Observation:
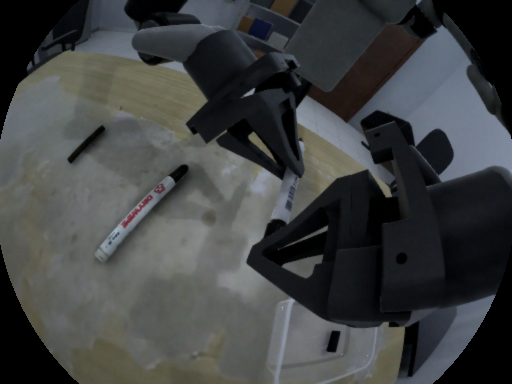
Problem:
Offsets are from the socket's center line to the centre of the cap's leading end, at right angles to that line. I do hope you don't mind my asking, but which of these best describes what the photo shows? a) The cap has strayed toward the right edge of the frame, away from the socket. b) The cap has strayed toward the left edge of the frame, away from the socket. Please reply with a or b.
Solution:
b

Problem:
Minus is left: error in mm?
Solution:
-2.6 mm
